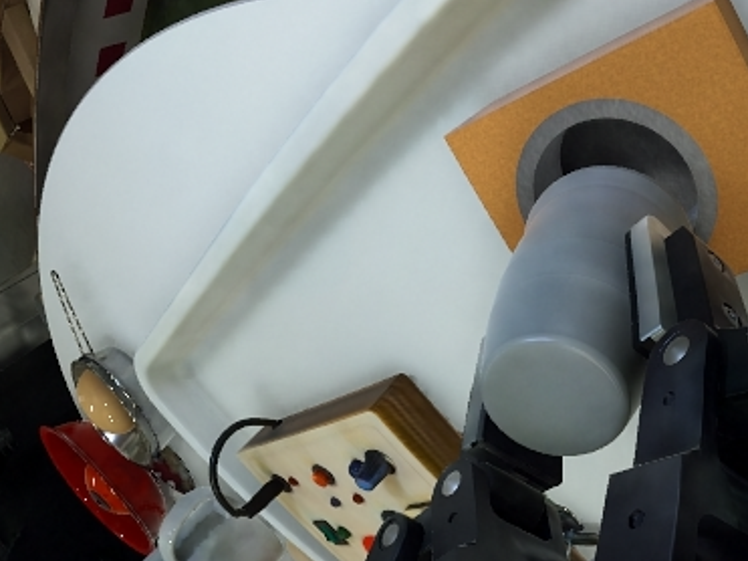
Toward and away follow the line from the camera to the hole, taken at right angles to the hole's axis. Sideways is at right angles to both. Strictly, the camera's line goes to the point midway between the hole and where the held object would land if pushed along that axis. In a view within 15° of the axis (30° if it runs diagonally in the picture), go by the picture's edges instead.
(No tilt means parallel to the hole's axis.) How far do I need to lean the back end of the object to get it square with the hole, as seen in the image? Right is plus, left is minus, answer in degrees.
-2°
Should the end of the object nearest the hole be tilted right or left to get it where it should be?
right
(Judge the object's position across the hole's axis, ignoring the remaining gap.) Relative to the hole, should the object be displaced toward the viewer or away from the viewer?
Toward the viewer
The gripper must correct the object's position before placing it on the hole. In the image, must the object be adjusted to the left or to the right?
To the left
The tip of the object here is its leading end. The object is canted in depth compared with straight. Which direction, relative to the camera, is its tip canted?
Away from the camera
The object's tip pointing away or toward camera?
away
